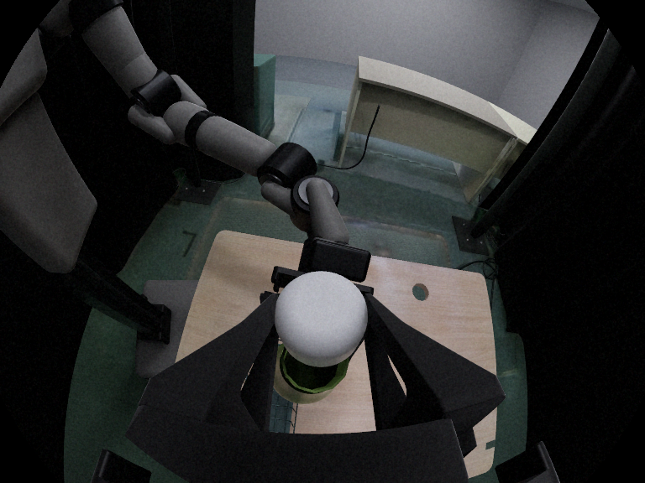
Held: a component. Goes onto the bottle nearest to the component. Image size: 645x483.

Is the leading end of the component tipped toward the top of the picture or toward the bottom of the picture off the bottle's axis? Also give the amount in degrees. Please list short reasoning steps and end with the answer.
Leading end at (320, 327)
30 mm back along its center line: (322, 305)
If it were straight, that would be at (330, 311)
The difference has a component of 5.9 px toward the top of the picture
At about 2.26 px/mm, that's 5.9 / 2.26 = 2.6 mm
Its rear end leans asin(2.6 / 30) = 5° that way, so its leading end points toward the bottom of the picture
Answer: Down, 5°

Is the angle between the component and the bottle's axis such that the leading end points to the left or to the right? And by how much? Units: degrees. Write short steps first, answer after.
Leading end at (320, 327)
30 mm back along its center line: (322, 305)
If it were straight, that would be at (330, 311)
The difference has a component of 8.2 px to the left
At about 2.37 px/mm, that's 8.2 / 2.37 = 3.5 mm
Its rear end leans asin(3.5 / 30) = 7° that way, so its leading end points to the right
Answer: Right, 7°

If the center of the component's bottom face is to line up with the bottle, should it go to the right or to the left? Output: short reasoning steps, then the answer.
Leading end at (320, 327), bottle at (315, 359)
Gap along the axis ≈ 8.8 mm
Pushed straight on, it lands at (318, 330)
Its miss has a component of 2.8 px to the right
Scale that way ≈ 1.81 px/mm
Offset = 2.8 / 1.81 = 1.5 mm
Answer: Left

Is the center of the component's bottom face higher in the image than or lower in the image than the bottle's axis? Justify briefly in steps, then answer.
Leading end at (320, 327), bottle at (315, 359)
Gap along the axis ≈ 8.8 mm
Pushed straight on, it lands at (318, 330)
Its miss has a component of 29.2 px toward the top of the picture
Scale that way ≈ 1.74 px/mm
Offset = 29.2 / 1.74 = 16.8 mm
Answer: Higher

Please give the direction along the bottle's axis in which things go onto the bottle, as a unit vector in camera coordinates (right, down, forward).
[-0.14, 0.54, 0.83]
